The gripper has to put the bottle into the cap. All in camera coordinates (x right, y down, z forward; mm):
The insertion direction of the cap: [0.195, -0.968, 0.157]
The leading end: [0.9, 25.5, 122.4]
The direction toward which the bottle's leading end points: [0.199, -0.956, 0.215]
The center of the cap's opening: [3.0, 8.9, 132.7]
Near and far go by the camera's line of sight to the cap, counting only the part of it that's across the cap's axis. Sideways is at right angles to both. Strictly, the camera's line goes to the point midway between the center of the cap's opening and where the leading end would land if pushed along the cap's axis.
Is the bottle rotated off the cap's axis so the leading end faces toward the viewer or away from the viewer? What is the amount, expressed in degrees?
Away, 3 degrees

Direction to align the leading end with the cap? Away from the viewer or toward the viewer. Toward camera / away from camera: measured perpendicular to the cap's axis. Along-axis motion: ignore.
Away

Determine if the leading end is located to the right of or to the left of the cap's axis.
Right
